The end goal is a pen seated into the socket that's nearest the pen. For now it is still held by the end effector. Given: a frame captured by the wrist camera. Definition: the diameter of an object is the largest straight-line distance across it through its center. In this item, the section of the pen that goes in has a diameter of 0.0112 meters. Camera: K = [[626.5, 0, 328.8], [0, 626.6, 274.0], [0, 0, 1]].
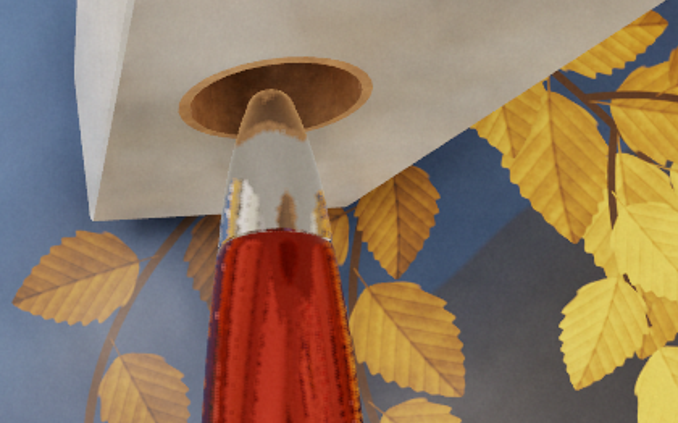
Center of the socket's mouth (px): (277, 103)
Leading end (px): (270, 99)
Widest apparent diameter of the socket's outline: 173 px
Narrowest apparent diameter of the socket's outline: 69 px
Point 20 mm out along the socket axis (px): (307, 305)
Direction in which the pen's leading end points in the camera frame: [-0.06, -0.95, 0.30]

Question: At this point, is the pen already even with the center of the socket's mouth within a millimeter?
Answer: Yes
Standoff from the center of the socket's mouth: 0.6 mm
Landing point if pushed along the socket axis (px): (269, 93)
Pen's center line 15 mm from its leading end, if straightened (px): (294, 255)

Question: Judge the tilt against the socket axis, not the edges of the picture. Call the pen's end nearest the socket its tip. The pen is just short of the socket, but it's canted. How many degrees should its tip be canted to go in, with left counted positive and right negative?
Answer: +6°

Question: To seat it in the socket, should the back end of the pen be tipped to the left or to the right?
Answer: right

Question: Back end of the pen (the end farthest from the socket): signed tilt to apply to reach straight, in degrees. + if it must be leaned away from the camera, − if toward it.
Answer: 11°

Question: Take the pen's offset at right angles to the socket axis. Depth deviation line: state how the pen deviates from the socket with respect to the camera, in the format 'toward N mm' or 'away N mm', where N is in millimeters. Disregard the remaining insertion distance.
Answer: toward 2.6 mm

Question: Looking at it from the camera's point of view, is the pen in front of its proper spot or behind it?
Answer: front
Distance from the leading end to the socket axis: 2.7 mm
